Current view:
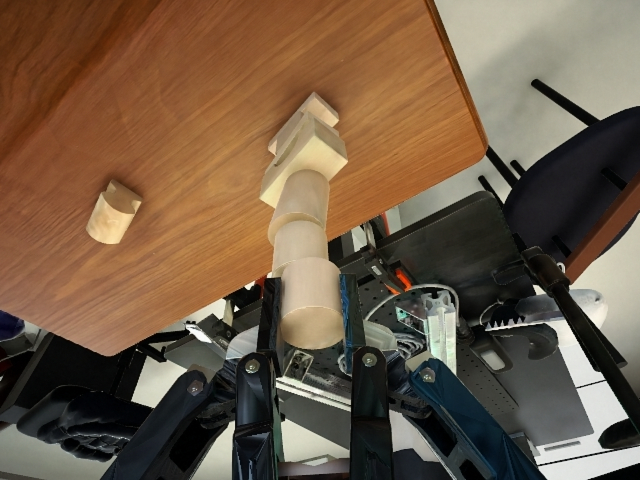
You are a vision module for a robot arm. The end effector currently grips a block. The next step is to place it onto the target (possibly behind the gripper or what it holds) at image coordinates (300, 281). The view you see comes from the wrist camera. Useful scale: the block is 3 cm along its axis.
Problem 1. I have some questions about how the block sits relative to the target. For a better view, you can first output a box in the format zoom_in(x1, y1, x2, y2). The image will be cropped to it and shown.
zoom_in(240, 230, 380, 370)
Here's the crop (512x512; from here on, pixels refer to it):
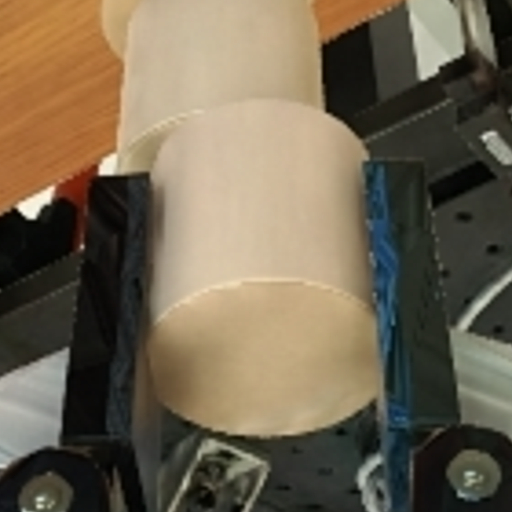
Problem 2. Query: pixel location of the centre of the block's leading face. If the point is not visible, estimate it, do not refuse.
(262, 178)
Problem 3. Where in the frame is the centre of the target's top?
(222, 188)
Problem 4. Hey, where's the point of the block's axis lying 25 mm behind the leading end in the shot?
(264, 332)
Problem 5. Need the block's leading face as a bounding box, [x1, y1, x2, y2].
[151, 95, 371, 252]
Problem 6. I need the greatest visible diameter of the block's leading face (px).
220 px
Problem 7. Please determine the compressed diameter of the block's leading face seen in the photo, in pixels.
156 px
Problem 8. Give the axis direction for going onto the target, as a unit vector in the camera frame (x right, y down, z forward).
[-0.04, -0.67, 0.74]
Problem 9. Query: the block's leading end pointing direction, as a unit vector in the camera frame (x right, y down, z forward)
[-0.03, -0.63, 0.78]
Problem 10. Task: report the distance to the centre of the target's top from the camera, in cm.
17.2 cm
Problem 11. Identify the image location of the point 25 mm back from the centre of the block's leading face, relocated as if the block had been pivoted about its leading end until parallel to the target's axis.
(266, 340)
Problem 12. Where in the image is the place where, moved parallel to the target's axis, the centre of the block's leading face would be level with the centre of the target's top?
(262, 169)
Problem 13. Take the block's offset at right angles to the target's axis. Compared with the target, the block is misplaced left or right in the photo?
Right
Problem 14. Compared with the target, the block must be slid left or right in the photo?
Left
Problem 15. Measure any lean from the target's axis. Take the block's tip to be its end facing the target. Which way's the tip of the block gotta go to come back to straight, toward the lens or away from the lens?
Toward
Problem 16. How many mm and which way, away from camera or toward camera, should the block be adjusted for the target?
3.5 mm away from the camera.
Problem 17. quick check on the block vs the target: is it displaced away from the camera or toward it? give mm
toward the camera, 3.5 mm
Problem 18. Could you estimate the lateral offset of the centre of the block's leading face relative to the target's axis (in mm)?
6.3 mm
